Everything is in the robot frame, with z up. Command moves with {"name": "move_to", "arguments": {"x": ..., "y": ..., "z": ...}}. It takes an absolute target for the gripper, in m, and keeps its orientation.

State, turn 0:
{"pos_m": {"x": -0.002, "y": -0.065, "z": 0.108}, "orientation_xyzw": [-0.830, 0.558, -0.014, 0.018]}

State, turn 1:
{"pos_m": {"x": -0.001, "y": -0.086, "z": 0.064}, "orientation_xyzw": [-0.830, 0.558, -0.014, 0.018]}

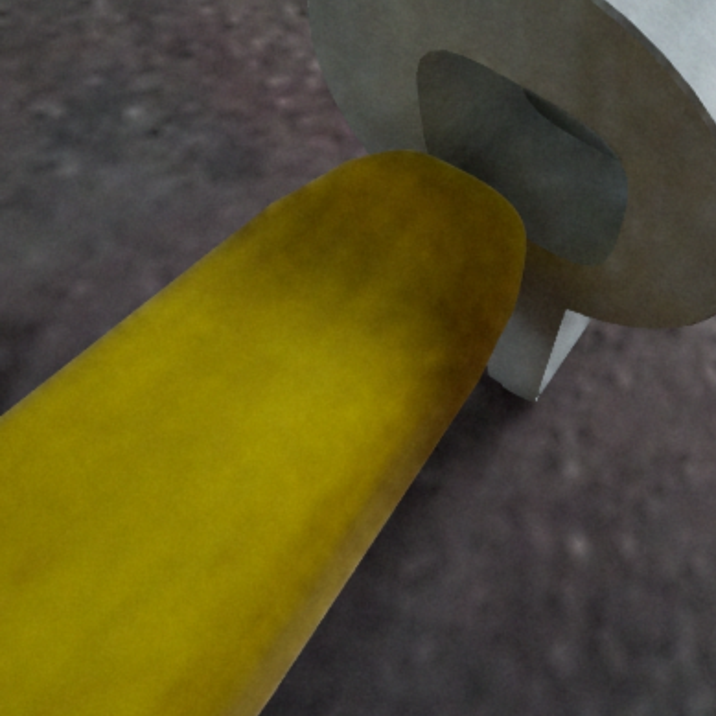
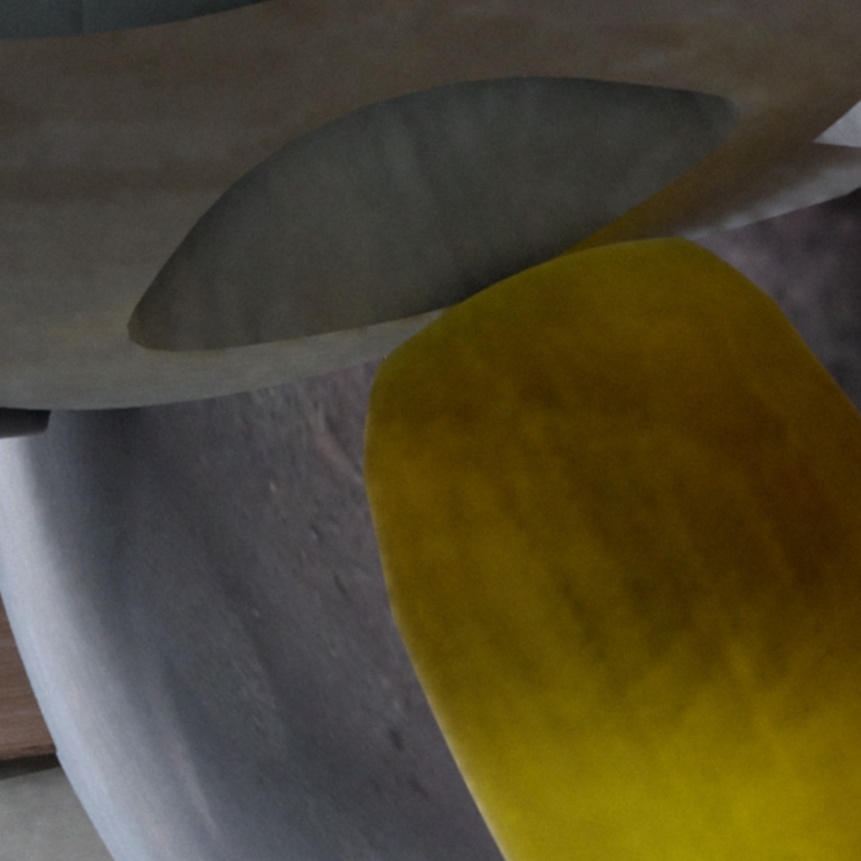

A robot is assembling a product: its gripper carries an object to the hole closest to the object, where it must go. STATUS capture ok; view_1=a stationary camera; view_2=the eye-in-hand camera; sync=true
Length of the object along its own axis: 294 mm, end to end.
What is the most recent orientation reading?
[-0.830, 0.558, -0.014, 0.018]
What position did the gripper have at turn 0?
{"x": -0.002, "y": -0.065, "z": 0.108}
